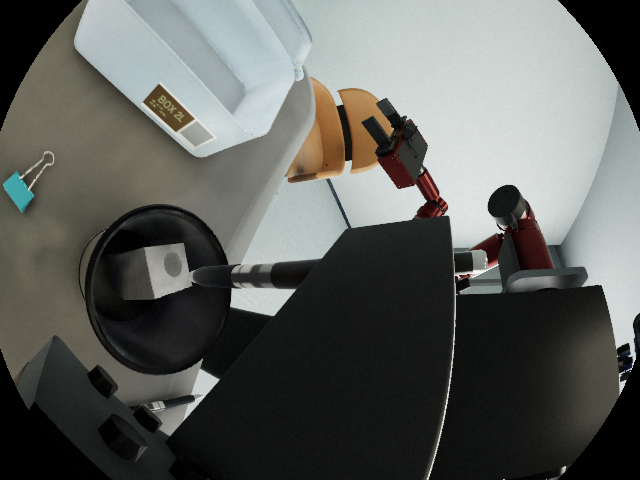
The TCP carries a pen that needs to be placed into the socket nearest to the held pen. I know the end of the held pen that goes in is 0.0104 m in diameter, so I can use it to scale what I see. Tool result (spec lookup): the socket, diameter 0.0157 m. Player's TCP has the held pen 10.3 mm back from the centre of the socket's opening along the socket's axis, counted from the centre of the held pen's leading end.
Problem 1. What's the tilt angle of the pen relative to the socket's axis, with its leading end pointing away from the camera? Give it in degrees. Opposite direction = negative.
20
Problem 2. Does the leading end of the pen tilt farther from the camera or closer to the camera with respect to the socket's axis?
farther
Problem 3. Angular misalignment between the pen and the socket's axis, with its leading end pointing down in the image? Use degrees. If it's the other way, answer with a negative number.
-2
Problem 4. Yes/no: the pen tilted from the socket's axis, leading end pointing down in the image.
no
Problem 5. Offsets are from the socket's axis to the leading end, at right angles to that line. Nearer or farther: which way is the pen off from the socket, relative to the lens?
Farther
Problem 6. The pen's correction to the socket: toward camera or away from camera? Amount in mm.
Toward camera, 2.0 mm.
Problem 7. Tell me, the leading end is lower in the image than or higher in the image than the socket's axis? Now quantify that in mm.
8.5 mm lower
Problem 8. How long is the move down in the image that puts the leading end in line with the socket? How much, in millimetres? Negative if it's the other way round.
-8.5
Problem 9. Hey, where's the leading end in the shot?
(188, 276)
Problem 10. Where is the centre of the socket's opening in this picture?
(173, 264)
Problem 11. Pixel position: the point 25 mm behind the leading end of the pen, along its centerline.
(208, 276)
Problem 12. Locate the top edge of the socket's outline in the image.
(171, 251)
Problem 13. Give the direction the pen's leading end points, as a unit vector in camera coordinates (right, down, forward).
[-0.85, 0.12, 0.52]
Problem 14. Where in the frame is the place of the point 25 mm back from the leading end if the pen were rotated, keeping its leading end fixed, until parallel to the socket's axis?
(219, 272)
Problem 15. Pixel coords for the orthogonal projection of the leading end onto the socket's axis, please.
(184, 262)
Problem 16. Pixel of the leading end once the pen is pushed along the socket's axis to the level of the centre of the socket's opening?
(177, 277)
